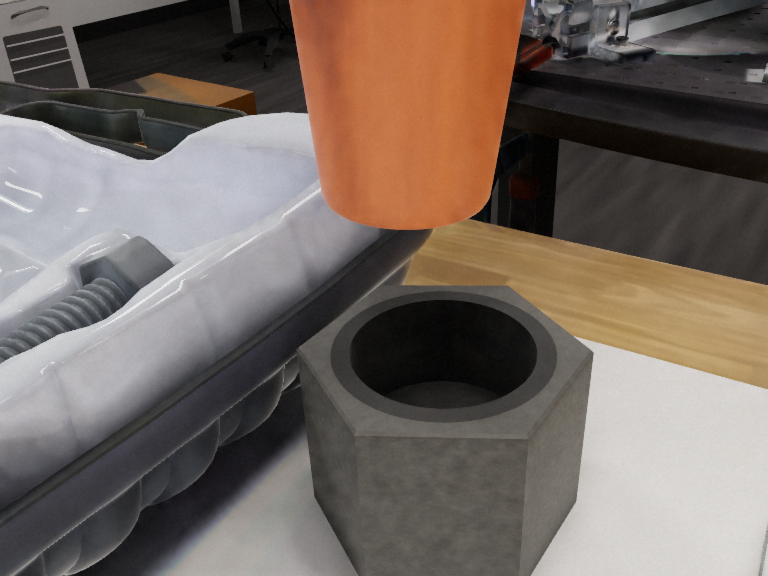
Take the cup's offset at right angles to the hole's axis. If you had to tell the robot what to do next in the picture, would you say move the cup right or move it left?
I'd say move it right.
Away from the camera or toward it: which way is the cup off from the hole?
away
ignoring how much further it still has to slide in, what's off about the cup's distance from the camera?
it's too far
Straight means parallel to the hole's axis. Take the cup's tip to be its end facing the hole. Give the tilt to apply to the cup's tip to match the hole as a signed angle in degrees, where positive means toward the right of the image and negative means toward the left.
+2°
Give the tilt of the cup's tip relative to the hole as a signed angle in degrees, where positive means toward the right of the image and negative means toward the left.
-2°
